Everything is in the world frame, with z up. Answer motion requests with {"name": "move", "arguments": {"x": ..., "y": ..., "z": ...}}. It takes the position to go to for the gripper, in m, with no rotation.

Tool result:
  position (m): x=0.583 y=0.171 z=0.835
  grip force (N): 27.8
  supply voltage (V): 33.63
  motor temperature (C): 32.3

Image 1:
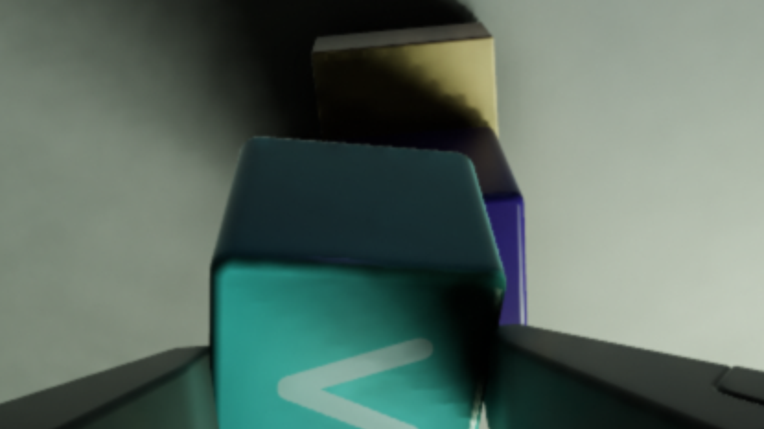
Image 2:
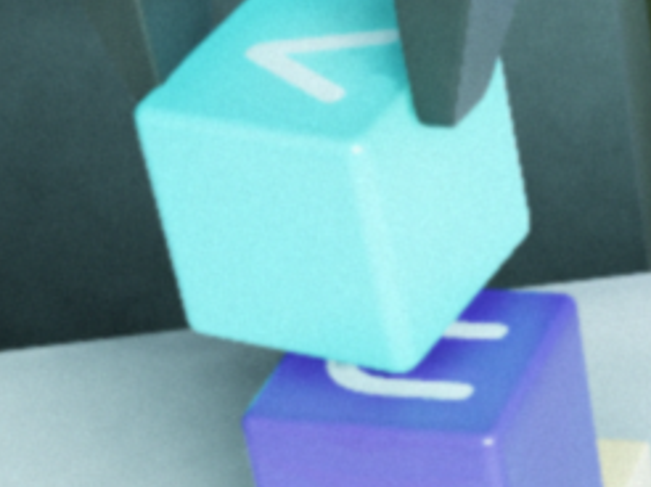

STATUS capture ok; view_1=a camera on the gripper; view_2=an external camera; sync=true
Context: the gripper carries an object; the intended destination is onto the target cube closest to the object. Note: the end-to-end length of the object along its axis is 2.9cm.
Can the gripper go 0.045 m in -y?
{"name": "move", "arguments": {"x": 0.583, "y": 0.126, "z": 0.835}}
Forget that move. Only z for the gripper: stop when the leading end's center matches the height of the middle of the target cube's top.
{"name": "move", "arguments": {"x": 0.583, "y": 0.171, "z": 0.833}}
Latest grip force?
27.8 N
